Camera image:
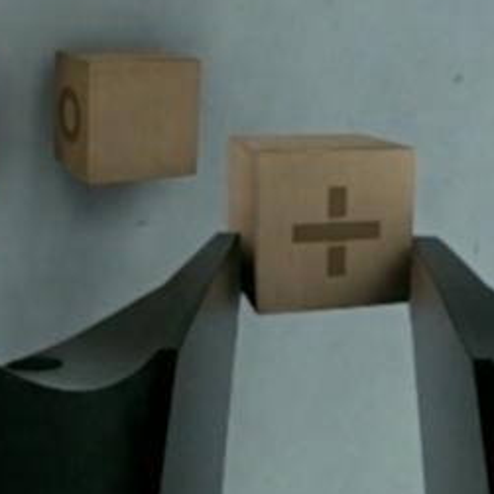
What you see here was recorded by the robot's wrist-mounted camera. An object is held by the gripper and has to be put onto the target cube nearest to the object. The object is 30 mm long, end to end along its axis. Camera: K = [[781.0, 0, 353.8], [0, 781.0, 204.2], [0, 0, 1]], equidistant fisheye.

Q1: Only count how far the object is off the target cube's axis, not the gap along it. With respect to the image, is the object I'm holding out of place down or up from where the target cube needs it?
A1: down

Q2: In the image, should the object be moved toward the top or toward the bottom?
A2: Top

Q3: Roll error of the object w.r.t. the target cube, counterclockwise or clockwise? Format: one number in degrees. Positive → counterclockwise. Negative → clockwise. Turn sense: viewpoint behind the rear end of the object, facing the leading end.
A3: 1

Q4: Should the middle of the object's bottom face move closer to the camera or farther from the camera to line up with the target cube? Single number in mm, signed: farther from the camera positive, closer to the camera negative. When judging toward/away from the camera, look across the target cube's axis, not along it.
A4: -20

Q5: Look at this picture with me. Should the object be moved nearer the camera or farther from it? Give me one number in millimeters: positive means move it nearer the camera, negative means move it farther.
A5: +20 mm

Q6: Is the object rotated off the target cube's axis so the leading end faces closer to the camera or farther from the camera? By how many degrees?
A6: Farther, 21 degrees

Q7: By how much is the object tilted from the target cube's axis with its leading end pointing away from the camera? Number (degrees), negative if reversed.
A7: 21

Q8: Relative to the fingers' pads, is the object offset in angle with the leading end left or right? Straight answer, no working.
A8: Left
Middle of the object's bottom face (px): (295, 203)
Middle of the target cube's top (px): (145, 121)
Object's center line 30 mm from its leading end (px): (337, 231)
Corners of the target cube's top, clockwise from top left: (88, 60), (203, 58), (198, 176), (87, 187)
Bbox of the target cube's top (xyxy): [87, 58, 203, 187]
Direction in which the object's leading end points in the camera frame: [-0.32, -0.17, 0.93]
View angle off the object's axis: 17 degrees
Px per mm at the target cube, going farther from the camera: 3.7
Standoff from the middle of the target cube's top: 42 mm
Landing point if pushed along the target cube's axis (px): (206, 161)
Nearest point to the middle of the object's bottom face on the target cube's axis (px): (227, 156)
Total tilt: 21 degrees
